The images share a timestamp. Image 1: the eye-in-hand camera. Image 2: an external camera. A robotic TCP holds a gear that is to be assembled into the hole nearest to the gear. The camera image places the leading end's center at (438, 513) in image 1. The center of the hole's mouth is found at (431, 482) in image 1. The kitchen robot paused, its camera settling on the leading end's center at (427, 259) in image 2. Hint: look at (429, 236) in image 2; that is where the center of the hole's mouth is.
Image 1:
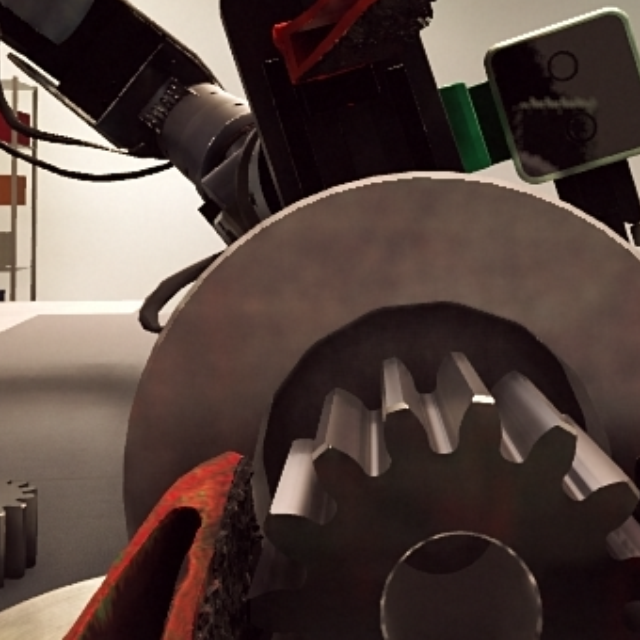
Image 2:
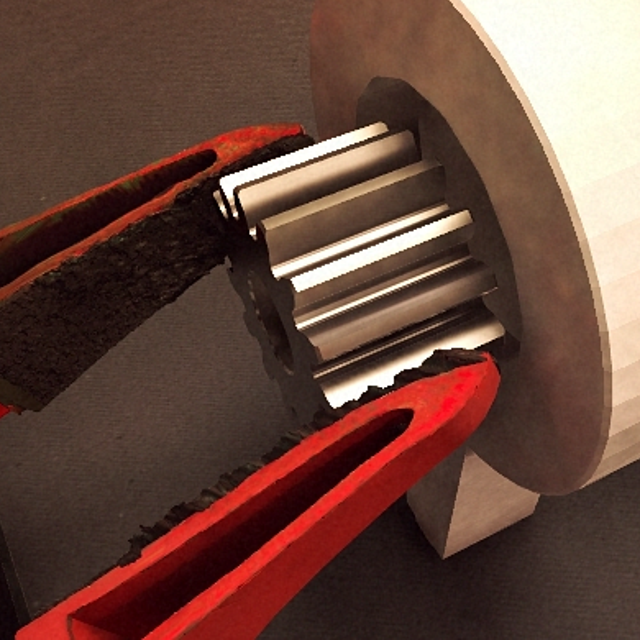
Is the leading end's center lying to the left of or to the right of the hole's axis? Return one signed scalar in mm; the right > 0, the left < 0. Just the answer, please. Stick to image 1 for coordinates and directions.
0.0
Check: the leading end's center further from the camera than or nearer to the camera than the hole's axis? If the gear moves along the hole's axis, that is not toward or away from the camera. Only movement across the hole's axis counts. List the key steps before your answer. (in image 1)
Image 1: leading end at (438, 513), hole at (431, 482)
Image 2: leading end at (427, 259), hole at (429, 236)
Let g be the gap along the axis, d the offset away from image 1's camera, and s the offset to the right in image 1
s ≈ 0.0 mm
In image 1 it looks 3.9 mm out along the axis: 0.34 g + 0.94 d = 3.9
In image 2 it looks 1.5 mm out along the axis: 0.93 g + 0.22 d - 0.28 s = 1.5
Solving: g = 0.7 mm, d = 3.9 mm
Answer: further
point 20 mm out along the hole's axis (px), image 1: (446, 550)
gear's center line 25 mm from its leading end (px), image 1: (460, 612)
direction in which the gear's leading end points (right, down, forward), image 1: [0.02, 0.03, 1.00]
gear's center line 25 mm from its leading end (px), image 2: (272, 322)
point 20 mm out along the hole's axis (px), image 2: (305, 287)
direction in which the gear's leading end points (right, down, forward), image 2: [0.89, -0.37, 0.26]
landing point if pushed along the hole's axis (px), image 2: (431, 257)
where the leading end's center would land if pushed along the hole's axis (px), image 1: (438, 511)
